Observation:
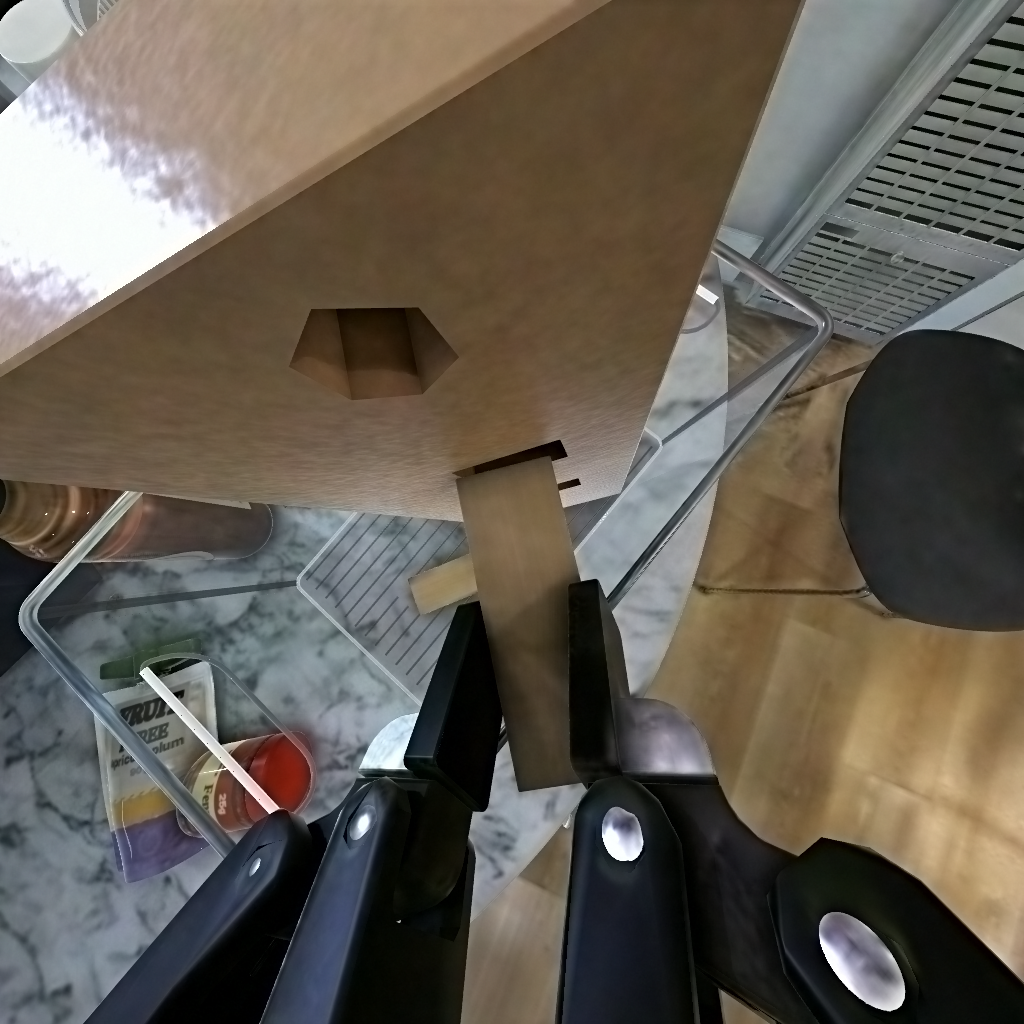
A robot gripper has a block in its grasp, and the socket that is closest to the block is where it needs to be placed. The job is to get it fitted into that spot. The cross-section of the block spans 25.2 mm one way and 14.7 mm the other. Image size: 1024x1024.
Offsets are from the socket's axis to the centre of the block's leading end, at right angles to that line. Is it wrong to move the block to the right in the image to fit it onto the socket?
No
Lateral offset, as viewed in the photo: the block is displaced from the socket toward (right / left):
Left
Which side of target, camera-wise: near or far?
Far.
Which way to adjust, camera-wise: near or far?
Near.
